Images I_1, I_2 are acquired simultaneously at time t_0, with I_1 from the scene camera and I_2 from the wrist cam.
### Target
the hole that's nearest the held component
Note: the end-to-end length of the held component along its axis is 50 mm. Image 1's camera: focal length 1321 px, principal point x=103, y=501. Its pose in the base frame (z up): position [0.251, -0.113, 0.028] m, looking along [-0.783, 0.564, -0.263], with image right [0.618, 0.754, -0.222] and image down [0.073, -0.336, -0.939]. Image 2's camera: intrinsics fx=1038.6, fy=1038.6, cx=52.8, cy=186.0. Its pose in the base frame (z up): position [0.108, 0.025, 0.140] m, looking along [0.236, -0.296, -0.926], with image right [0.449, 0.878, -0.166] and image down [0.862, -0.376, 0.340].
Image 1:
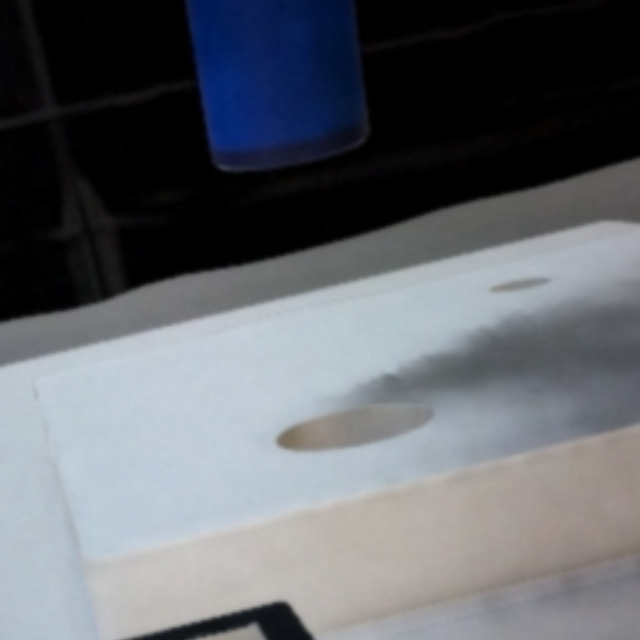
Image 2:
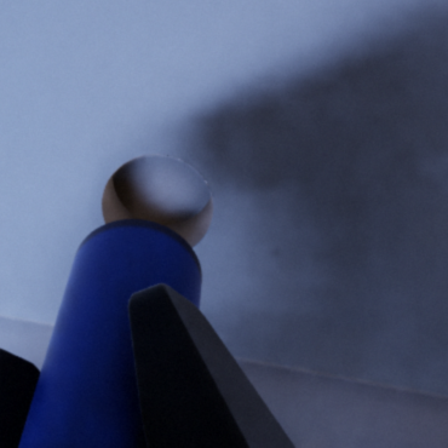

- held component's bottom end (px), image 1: x=290, y=151
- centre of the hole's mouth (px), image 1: x=353, y=425
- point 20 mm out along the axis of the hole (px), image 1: x=320, y=242
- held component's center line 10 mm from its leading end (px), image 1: x=276, y=52
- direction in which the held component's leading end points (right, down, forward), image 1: [0.20, 0.90, 0.39]
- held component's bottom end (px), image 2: x=137, y=272
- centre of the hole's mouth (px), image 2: x=157, y=207
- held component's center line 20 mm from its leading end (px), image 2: x=117, y=372
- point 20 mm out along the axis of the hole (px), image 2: x=146, y=260
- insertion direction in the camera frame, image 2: [0.17, -0.34, 0.93]
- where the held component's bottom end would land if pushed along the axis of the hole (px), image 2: x=154, y=191
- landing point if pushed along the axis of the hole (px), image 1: x=340, y=422
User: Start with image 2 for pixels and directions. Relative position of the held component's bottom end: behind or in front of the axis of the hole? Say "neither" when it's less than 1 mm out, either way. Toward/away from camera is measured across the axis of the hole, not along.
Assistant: in front
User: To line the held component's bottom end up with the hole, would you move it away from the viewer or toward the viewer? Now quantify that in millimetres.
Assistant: 2.5 mm away
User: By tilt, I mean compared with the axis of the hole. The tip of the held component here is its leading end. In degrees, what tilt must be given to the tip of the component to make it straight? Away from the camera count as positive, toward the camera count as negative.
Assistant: +8°
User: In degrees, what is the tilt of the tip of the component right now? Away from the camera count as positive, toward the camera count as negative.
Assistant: -8°
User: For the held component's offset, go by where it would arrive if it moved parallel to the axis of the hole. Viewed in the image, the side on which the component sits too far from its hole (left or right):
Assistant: Left
